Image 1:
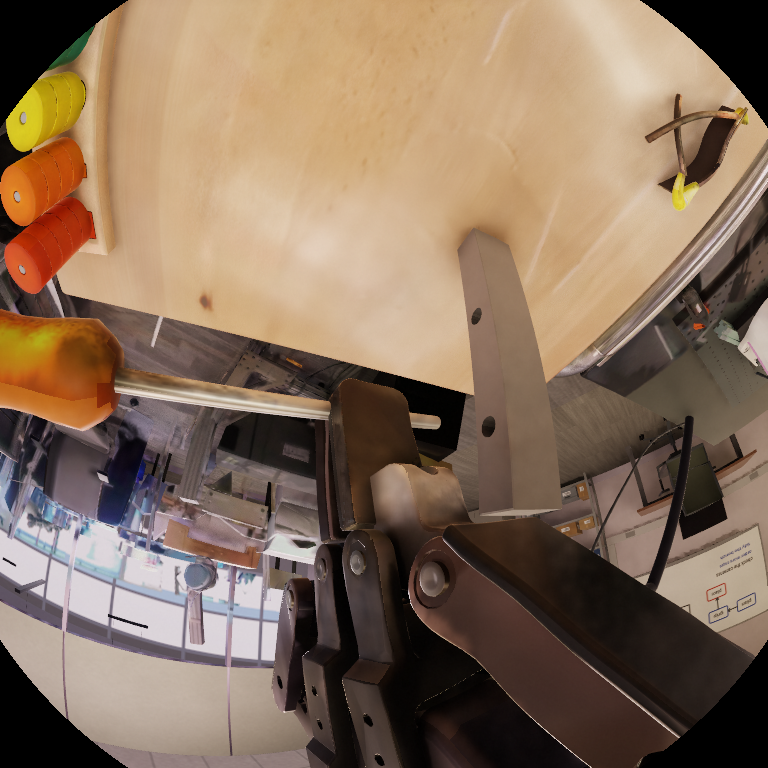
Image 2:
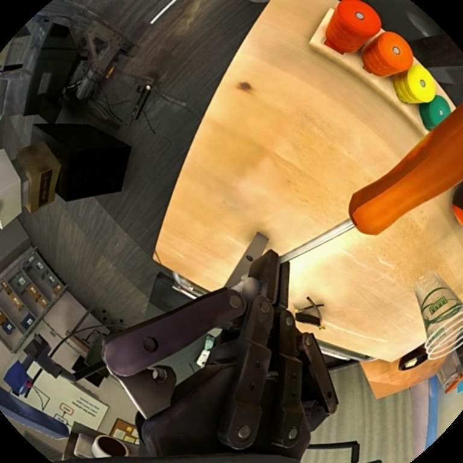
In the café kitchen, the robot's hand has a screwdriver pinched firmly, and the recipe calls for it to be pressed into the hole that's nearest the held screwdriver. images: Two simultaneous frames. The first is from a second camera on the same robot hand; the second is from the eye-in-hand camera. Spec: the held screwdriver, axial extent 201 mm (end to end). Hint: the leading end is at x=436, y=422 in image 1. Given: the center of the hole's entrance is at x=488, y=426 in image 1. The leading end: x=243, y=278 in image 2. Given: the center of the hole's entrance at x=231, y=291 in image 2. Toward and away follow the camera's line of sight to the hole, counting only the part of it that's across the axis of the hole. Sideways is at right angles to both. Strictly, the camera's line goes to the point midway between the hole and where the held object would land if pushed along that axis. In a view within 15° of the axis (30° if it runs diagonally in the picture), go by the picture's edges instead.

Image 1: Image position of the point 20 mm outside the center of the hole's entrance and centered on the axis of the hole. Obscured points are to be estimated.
x=441, y=417

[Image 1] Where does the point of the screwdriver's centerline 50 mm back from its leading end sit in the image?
x=289, y=406

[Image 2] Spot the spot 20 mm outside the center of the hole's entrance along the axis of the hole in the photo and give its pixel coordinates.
x=242, y=277

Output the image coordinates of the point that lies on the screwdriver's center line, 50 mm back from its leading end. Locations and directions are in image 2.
x=293, y=252

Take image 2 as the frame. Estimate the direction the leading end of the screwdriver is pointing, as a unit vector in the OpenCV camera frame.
[-0.54, 0.46, 0.70]

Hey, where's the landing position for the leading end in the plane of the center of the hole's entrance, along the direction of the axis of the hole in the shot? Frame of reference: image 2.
x=230, y=293

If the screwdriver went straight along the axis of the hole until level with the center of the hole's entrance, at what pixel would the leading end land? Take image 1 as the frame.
x=489, y=432

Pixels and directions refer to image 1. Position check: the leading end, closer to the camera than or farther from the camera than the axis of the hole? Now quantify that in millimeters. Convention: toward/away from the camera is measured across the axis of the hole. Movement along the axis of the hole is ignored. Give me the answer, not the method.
closer, 1.7 mm

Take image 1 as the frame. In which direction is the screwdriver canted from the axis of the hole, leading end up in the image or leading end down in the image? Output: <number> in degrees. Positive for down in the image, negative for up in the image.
-4

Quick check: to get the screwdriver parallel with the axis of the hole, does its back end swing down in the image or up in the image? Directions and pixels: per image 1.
up

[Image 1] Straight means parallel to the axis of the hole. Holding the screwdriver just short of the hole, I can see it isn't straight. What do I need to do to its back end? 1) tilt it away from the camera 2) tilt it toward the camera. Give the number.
1

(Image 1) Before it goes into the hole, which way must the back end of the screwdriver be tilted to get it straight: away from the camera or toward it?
The back end must be tilted 18° away from the camera.

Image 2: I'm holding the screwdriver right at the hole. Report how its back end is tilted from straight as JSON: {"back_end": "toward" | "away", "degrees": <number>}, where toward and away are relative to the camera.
{"back_end": "toward", "degrees": 10}

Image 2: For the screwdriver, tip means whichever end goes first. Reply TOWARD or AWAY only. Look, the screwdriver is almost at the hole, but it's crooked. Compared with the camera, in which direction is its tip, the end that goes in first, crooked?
AWAY
